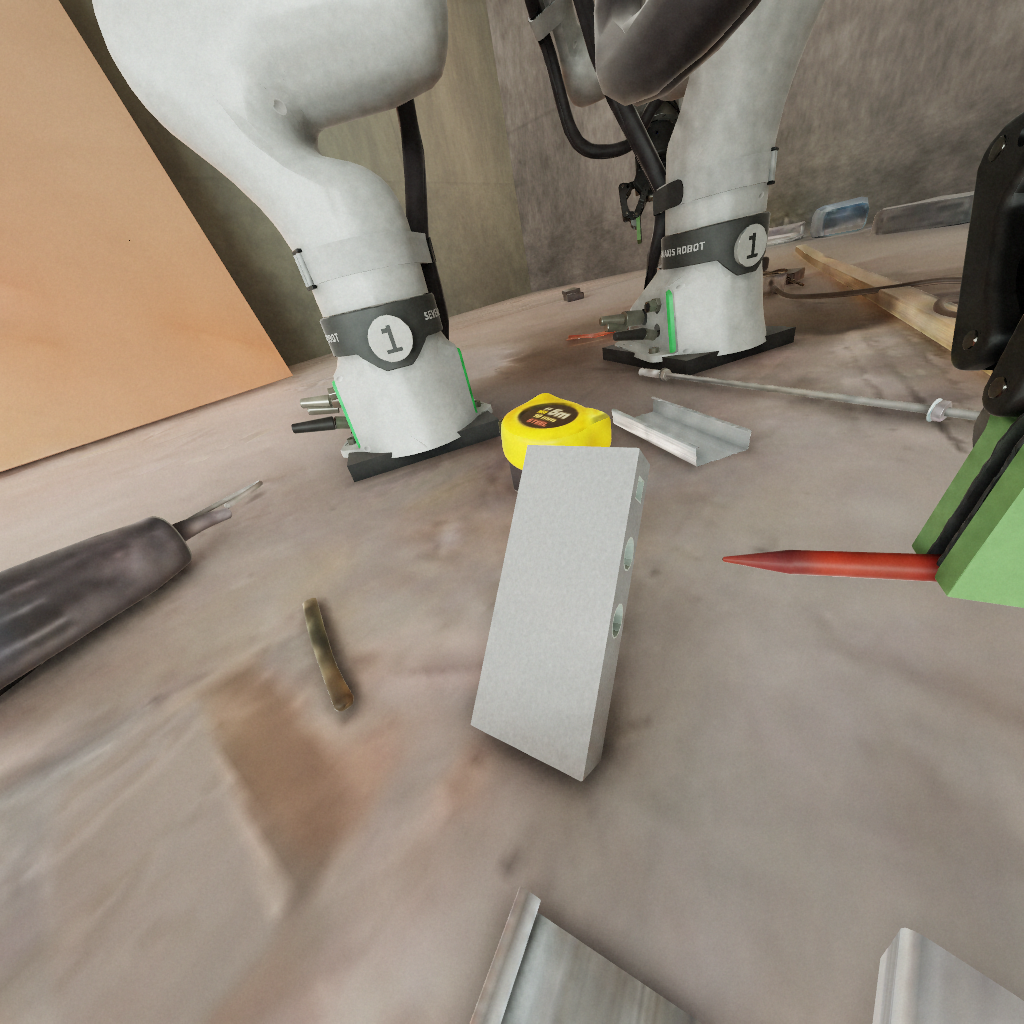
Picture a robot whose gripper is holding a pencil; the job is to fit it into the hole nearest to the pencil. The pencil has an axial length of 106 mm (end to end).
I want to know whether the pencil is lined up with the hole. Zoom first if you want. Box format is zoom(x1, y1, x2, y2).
zoom(550, 420, 850, 720)
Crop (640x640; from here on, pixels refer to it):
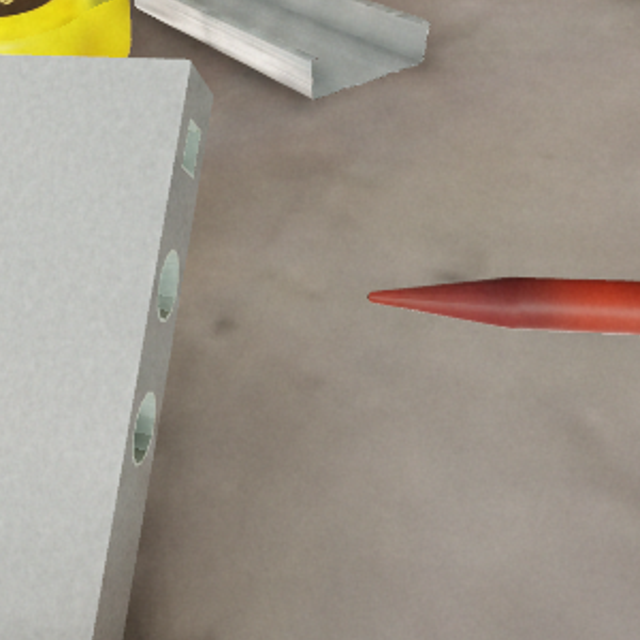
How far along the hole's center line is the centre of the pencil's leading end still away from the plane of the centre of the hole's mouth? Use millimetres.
29 mm
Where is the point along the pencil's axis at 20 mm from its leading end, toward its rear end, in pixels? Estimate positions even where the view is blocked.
(534, 303)
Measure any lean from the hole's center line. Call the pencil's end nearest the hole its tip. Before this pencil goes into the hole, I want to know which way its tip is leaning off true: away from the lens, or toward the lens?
Toward the lens
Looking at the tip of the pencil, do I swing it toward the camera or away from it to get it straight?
Away
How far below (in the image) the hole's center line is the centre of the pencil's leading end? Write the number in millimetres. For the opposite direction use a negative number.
-3
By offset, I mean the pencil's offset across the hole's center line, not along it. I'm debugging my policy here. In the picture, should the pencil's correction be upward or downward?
Downward
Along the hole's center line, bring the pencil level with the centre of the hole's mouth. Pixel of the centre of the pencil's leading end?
(167, 265)
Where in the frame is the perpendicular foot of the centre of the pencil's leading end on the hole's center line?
(364, 319)
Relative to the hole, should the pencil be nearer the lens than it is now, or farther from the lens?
Farther
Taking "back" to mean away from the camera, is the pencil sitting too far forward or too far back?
too far forward
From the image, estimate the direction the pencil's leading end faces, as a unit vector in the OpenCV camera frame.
[-0.90, 0.01, 0.44]
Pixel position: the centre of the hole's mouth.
(168, 286)
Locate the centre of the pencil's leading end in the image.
(366, 296)
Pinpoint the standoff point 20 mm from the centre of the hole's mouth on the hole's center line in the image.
(298, 308)
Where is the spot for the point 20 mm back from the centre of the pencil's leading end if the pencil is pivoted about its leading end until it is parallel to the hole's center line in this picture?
(535, 323)
